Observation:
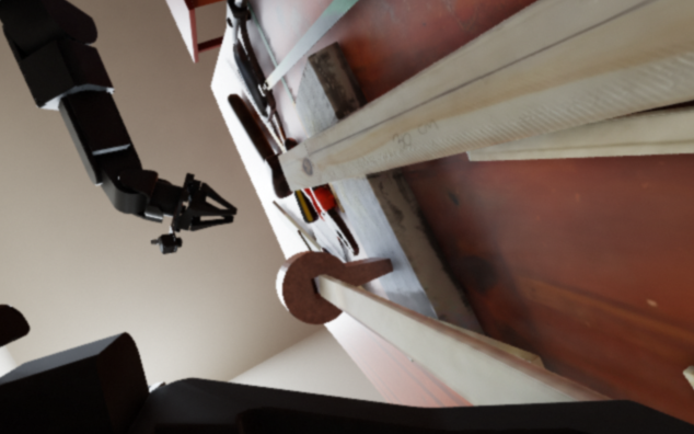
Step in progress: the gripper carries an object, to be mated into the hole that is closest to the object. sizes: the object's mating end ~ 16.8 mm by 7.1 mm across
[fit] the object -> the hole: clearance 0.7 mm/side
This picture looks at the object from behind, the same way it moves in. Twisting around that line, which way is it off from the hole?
Clockwise.
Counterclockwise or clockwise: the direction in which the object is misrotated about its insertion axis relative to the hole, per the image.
clockwise
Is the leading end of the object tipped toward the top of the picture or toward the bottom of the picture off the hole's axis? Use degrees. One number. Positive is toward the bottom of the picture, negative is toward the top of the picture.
-1
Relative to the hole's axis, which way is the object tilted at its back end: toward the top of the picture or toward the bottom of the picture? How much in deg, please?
1° down
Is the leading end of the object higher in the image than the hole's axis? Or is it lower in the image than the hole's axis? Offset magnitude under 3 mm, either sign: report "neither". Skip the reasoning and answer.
higher
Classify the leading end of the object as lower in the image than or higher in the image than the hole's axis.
higher
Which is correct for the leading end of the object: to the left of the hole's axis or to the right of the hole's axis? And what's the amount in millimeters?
0 mm
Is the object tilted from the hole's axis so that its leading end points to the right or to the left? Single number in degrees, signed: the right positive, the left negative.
2
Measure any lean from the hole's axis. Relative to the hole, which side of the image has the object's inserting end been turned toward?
Right
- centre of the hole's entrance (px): (318, 287)
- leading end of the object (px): (323, 284)
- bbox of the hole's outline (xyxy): [311, 276, 325, 299]
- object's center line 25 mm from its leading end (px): (329, 288)
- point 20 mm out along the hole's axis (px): (323, 290)
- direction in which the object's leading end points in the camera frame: [-0.22, 0.06, 0.97]
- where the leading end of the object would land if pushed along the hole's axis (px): (317, 282)
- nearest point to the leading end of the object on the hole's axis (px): (323, 290)
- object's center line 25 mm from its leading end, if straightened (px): (331, 288)
